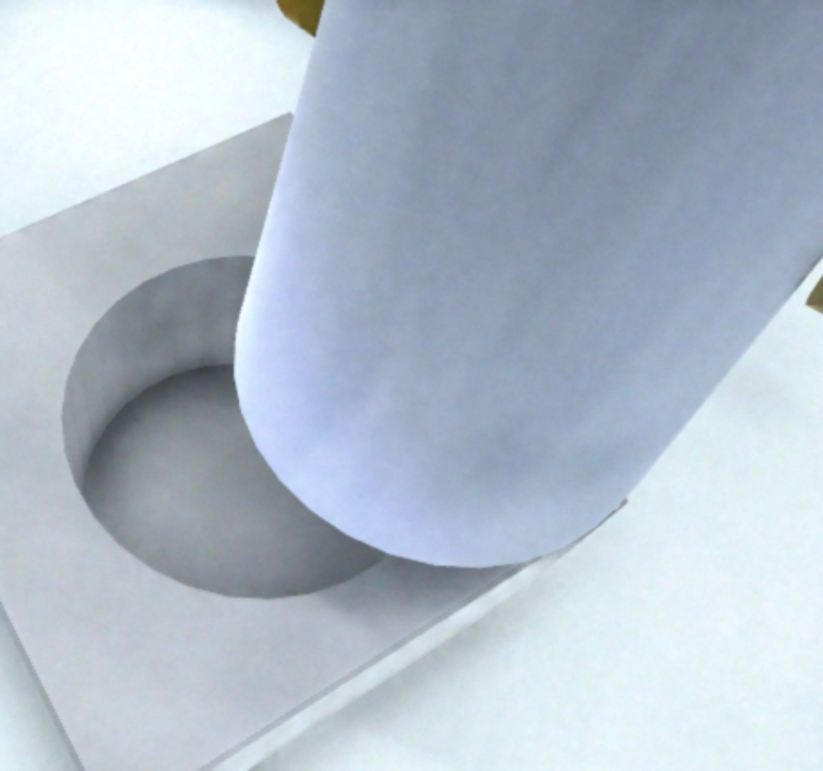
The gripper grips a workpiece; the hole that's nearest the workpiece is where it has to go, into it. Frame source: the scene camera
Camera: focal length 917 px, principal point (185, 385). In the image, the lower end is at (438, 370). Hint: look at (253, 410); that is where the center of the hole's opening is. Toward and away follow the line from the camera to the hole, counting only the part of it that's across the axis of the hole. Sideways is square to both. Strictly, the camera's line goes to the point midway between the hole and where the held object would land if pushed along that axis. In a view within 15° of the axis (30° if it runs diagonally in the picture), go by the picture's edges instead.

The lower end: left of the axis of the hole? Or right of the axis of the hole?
Right
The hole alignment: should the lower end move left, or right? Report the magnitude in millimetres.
Left, 24.0 mm
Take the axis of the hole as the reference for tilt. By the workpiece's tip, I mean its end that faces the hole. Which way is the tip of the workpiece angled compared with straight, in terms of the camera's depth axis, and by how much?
Toward the camera, 2°
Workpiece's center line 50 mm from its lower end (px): (575, 95)
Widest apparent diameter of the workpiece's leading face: 424 px
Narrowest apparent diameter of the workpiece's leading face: 339 px
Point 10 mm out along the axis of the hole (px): (258, 380)
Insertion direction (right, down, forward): [-0.02, 0.48, 0.88]
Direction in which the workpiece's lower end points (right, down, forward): [-0.02, 0.50, 0.86]
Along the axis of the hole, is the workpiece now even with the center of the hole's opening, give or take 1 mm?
No
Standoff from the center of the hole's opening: 19.6 mm
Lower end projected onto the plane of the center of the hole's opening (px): (406, 431)
